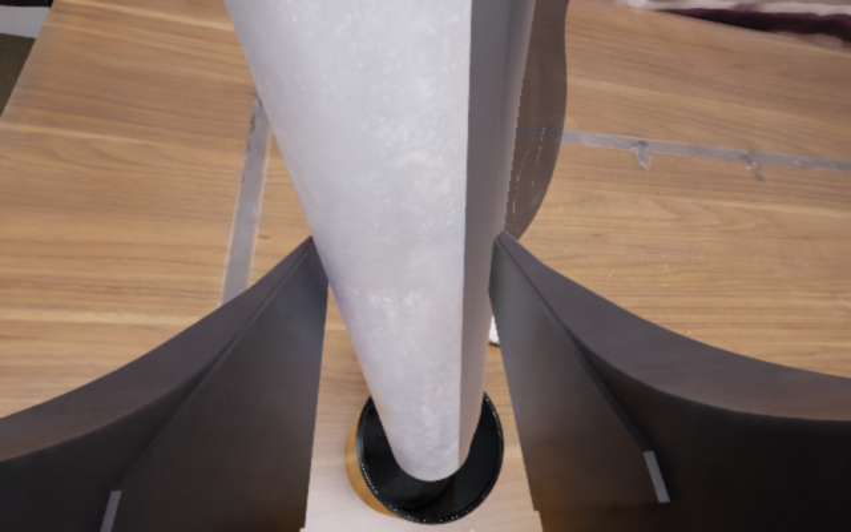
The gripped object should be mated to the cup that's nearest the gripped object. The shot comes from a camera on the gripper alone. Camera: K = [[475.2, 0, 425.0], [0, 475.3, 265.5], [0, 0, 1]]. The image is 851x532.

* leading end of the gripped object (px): [430, 439]
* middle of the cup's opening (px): [432, 438]
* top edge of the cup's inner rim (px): [432, 368]
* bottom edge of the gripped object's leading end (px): [430, 481]
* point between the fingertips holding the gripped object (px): [399, 238]
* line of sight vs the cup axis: 15 deg
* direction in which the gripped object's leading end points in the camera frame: [0.04, 0.59, 0.80]
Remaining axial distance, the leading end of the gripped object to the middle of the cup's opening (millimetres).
Unclear when looking along the axis: roughly 0 to 22 mm. A look from the side would help.
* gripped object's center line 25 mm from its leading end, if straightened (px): [441, 434]
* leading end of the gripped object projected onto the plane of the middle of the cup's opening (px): [426, 440]
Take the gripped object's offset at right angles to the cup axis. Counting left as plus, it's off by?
4 mm
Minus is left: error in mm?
-4 mm
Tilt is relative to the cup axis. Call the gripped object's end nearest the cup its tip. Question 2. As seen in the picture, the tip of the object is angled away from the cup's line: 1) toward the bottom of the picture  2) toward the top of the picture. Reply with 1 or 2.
1
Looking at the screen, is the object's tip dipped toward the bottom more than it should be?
Yes
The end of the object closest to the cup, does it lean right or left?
It leans right.
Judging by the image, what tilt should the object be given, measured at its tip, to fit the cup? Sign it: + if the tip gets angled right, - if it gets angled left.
-15°
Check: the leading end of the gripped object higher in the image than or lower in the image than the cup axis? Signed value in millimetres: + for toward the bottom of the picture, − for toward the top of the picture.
1
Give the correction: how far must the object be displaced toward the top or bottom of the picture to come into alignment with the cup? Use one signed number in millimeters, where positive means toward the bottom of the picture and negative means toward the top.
-1 mm
